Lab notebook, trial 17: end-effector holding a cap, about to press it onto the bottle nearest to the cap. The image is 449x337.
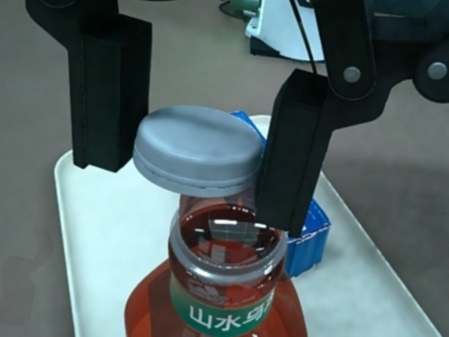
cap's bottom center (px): [197, 161]
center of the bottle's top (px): [234, 201]
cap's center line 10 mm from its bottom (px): [203, 134]
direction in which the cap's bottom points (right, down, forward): [-0.25, 0.90, 0.35]
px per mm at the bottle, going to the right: 3.1
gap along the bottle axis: 10 mm
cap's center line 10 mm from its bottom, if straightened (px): [199, 138]
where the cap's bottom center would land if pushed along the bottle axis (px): [196, 181]

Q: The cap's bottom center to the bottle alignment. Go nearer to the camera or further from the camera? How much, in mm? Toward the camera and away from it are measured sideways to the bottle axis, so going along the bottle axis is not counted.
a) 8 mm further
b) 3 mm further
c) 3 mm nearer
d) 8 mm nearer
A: d

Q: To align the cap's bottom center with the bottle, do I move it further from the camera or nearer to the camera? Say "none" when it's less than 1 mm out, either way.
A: nearer

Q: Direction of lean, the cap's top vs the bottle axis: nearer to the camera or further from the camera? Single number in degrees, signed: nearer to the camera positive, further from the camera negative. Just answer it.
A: -14.6

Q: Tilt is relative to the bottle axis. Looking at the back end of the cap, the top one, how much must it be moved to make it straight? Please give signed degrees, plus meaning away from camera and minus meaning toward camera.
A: -14.6°

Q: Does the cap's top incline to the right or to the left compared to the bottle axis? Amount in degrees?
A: right, 5.9 deg

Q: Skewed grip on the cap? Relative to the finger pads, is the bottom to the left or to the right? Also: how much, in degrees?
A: right, 0.2 deg
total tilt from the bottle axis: 15.7 deg
